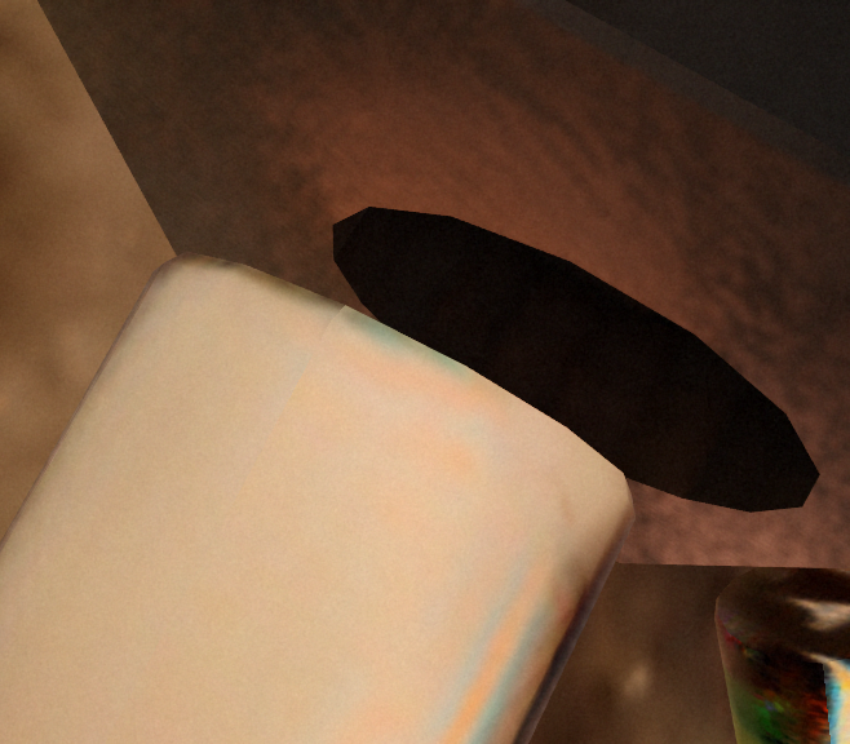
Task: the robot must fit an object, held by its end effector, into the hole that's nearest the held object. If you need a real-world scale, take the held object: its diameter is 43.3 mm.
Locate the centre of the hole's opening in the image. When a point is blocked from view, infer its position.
x=547, y=372
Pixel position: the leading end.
x=395, y=382
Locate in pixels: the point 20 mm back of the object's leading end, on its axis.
x=283, y=597
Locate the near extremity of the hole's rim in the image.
x=626, y=291
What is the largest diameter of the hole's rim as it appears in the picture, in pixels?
541
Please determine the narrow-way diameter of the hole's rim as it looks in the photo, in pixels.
168
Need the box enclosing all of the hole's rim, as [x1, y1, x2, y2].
[332, 206, 813, 510]
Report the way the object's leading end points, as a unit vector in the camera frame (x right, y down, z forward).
[0.46, -0.88, 0.13]
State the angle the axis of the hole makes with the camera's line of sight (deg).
73
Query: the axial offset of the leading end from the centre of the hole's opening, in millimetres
10.3
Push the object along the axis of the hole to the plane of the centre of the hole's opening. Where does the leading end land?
x=457, y=283
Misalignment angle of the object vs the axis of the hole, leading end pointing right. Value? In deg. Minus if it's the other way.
-5
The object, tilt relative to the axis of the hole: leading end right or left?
left
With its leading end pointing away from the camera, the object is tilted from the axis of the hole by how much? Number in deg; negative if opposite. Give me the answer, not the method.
-4
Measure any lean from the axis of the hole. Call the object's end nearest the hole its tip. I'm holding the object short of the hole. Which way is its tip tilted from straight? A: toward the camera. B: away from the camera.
A
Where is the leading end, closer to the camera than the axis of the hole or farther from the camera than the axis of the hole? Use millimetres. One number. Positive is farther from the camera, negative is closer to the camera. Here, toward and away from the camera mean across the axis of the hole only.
-8.8
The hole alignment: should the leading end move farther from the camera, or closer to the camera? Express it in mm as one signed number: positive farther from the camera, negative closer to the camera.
8.8
